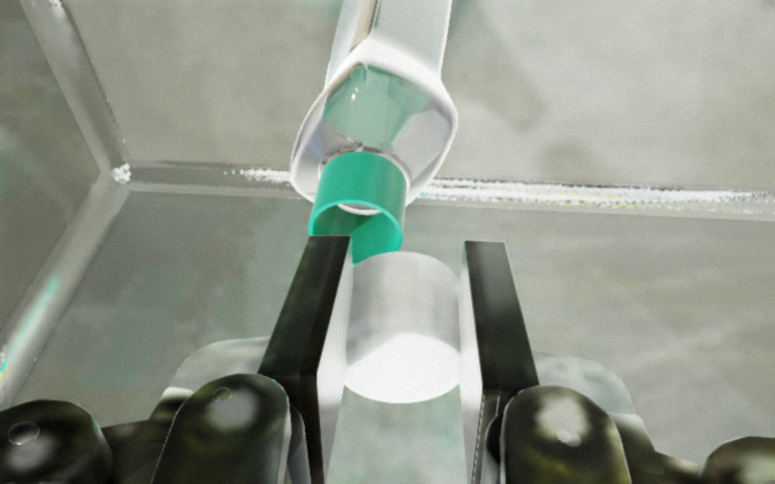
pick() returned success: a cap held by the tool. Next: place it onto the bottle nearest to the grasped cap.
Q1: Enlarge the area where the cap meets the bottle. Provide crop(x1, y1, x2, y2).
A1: crop(250, 150, 580, 480)
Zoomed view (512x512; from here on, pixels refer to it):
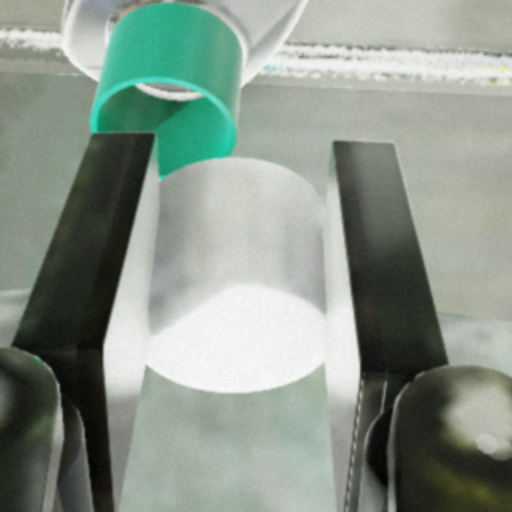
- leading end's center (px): (232, 220)
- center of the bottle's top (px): (163, 131)
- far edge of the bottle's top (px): (159, 179)
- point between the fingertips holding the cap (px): (237, 220)
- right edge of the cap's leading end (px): (323, 225)
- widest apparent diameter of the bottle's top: 148 px
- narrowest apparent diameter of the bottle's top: 101 px
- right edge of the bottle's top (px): (237, 140)
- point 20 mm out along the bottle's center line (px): (144, 249)
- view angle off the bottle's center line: 47°
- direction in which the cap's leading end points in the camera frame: [0.00, -0.71, 0.70]
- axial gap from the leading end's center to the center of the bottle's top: 13.6 mm
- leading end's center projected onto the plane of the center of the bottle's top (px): (238, 142)
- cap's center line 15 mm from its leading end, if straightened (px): (224, 322)
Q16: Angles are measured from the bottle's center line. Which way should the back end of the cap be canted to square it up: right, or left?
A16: It should be canted left.
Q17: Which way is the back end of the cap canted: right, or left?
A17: It's canted right.
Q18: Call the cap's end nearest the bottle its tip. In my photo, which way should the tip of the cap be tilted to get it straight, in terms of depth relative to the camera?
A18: Toward the camera
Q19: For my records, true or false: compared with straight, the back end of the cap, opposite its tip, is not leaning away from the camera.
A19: True
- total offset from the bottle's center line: 10.5 mm
